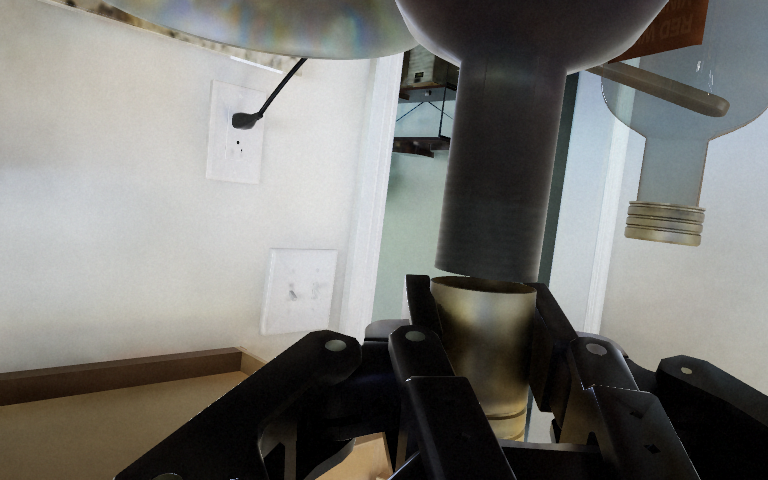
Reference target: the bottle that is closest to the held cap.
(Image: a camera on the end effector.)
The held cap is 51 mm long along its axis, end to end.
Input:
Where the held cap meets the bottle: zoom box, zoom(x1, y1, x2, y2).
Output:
zoom(370, 190, 580, 400)
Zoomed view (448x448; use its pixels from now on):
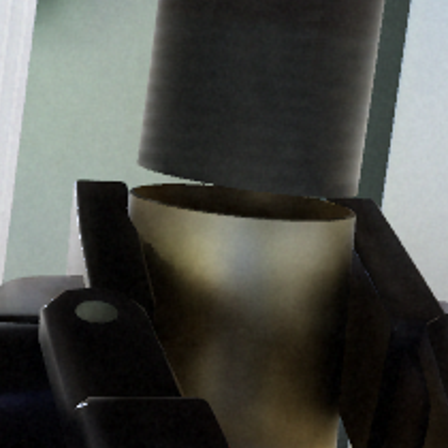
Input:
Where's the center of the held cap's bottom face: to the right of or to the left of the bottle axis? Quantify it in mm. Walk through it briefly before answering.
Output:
Leading end at (240, 199), bottle at (245, 177)
Gap along the axis ≈ 3.3 mm
Pushed straight on, it lands at (244, 175)
Its miss has a component of 1.5 px left
Scale that way ≈ 7.63 px/mm
Offset = 1.5 / 7.63 = 0.2 mm
Final answer: left, 0.2 mm
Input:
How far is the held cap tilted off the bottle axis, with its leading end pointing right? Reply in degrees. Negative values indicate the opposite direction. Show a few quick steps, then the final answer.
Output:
Leading end at (240, 199)
20 mm back along its center line: (227, 345)
If it were straight, that would be at (221, 345)
The difference has a component of 6.1 px right
At about 7.51 px/mm, that's 6.1 / 7.51 = 0.8 mm
Its tail end leans asin(0.8 / 20) = 2° that way, so its leading end points left
Final answer: -2
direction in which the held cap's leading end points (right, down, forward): [0.08, -0.99, -0.06]
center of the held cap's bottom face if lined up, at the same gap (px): (242, 202)
